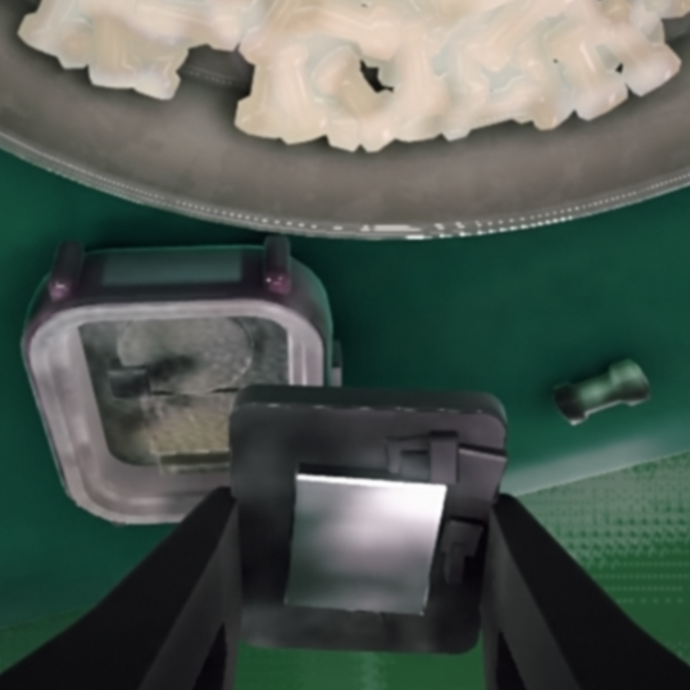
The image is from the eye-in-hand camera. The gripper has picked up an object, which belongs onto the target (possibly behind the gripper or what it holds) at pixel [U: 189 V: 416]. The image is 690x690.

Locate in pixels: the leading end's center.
(362, 517)
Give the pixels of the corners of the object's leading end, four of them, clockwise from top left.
(231, 381), (507, 391), (474, 633), (240, 624)
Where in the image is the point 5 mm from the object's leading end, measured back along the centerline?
(362, 552)
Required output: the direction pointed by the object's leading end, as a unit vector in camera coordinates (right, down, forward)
[0.01, -0.48, 0.88]
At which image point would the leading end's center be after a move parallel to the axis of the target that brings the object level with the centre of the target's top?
(353, 407)
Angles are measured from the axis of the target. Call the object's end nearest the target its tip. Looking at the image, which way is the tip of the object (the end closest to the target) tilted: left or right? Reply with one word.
right
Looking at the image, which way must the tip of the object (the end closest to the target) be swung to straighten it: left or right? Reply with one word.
left
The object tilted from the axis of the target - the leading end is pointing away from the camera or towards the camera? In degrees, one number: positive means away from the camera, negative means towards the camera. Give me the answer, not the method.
12
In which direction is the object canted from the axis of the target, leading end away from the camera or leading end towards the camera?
Away
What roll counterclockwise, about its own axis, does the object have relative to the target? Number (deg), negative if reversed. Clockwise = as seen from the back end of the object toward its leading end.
-1
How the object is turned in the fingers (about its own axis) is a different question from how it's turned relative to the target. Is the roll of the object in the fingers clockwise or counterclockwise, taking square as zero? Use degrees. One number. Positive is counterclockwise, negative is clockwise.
-1
